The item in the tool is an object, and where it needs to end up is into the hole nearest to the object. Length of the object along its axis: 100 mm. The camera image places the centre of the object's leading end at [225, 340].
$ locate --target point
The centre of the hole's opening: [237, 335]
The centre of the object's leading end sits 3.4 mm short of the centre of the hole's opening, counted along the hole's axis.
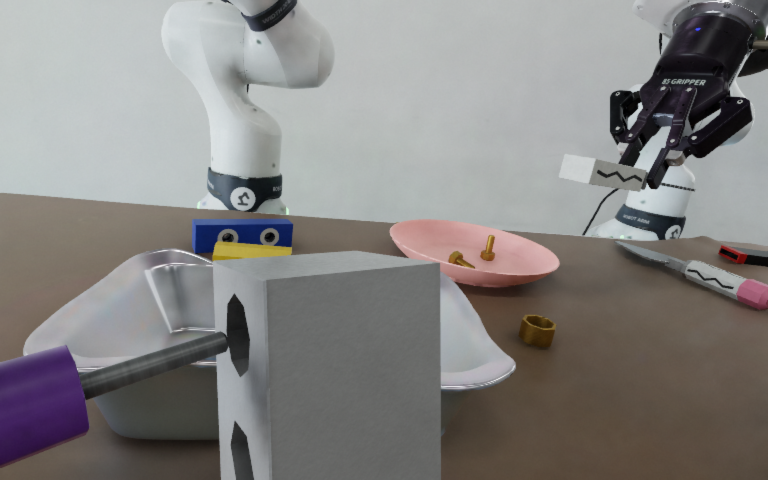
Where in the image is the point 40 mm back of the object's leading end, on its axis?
[56, 396]
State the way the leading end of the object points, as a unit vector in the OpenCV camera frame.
[0.72, -0.17, 0.67]
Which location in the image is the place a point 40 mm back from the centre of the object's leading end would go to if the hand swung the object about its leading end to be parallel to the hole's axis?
[52, 369]
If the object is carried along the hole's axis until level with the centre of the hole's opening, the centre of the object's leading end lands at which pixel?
[237, 338]
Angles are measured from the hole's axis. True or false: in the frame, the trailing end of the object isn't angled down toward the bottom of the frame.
False
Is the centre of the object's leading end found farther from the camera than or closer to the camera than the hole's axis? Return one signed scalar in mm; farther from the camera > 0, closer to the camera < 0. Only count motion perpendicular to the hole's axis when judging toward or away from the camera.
0.5
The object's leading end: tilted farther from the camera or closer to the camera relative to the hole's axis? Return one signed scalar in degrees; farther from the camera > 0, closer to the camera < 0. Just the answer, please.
7.5
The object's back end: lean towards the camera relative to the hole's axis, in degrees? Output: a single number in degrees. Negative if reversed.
7.5
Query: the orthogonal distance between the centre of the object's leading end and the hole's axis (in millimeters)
1.1 mm
